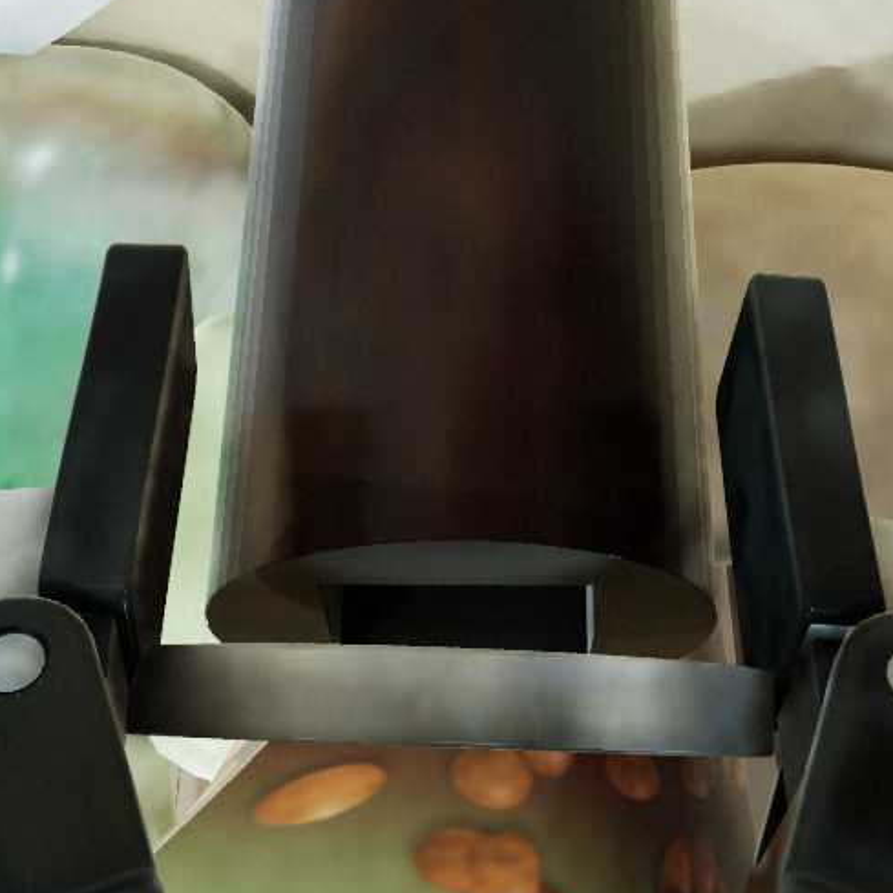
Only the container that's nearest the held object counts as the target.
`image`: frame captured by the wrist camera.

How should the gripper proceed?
Tilt the held object's tail end 14° closer to the camera, pivoting on its leading end. Move the held object 0.7 mm right and 26.5 mm farther from the camera. Then guide it straight on.
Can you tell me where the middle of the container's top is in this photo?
(462, 628)
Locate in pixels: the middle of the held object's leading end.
(455, 663)
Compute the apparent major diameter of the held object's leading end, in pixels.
641 px
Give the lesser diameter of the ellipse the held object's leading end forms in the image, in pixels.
28 px
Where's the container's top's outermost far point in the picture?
(461, 696)
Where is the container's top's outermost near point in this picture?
(465, 538)
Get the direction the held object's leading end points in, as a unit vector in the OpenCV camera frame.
[0.03, -0.96, 0.29]
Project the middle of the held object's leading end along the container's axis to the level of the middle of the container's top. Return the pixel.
(457, 541)
